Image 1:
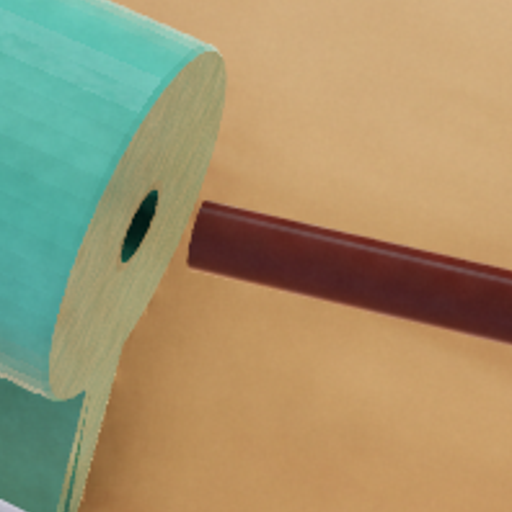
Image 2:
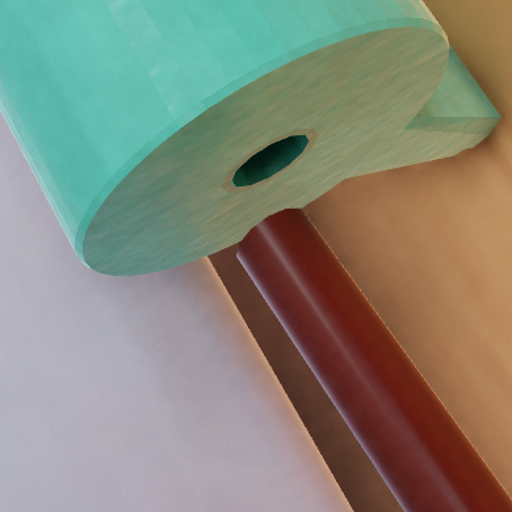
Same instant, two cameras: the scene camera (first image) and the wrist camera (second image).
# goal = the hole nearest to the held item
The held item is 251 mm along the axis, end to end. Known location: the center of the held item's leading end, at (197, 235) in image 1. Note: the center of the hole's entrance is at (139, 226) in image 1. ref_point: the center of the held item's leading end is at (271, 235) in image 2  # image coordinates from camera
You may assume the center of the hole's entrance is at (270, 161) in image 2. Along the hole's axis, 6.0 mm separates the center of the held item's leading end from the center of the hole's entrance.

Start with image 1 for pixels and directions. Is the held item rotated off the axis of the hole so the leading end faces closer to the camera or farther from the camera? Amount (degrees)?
2 degrees closer
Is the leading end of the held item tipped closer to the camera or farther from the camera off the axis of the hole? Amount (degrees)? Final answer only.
2 degrees closer
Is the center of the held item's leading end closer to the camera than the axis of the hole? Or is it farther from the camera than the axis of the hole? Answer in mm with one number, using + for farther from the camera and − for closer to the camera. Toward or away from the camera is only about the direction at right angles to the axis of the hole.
-3.3
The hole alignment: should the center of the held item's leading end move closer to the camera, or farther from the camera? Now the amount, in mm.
3.3 mm farther
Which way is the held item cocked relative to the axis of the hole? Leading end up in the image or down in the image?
Down
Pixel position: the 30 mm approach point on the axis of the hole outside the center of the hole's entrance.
(437, 359)
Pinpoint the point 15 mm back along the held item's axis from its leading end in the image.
(358, 272)
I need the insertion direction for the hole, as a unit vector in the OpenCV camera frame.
[-0.90, -0.40, 0.17]
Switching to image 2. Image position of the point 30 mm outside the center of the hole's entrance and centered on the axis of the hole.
(471, 486)
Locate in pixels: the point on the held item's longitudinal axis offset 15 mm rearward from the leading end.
(375, 386)
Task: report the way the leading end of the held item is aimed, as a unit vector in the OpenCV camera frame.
[-0.49, -0.70, 0.52]
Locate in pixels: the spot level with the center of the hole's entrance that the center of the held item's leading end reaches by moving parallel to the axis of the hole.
(235, 174)
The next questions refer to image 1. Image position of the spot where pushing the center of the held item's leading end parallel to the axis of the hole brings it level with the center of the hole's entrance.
(138, 208)
